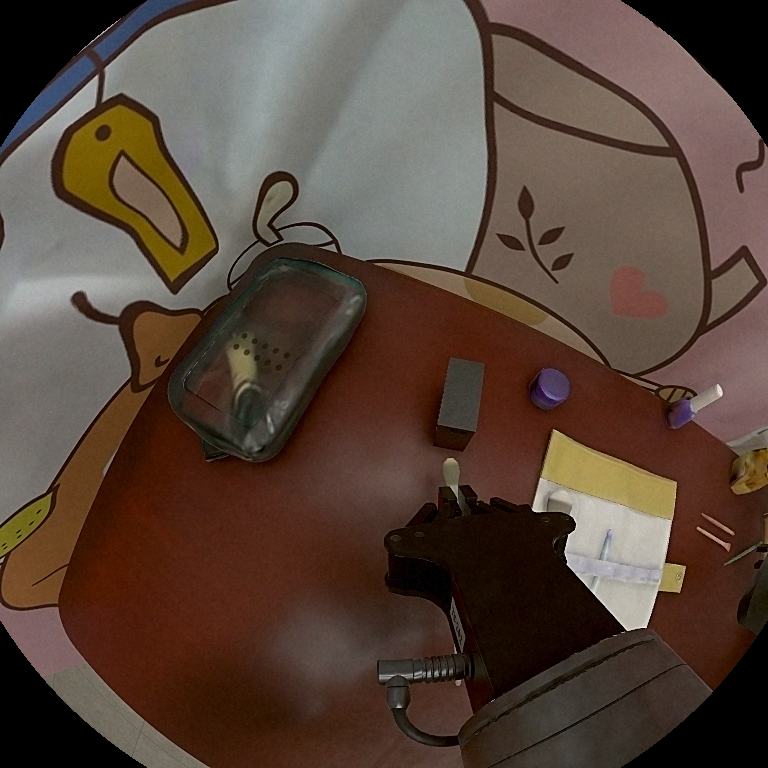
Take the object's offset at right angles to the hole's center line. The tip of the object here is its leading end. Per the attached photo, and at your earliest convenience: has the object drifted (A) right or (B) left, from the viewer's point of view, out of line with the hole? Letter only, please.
B

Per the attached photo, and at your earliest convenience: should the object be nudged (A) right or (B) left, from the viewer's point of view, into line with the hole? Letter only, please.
A

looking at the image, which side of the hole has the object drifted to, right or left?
left

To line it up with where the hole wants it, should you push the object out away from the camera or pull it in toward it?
Push out

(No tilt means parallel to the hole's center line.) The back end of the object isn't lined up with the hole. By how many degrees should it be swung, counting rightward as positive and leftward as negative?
-15.9°

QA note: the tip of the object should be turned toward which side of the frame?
Right

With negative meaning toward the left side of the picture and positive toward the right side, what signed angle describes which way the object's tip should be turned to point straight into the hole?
+15.9°

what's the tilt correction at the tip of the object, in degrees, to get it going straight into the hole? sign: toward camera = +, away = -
-4.4°
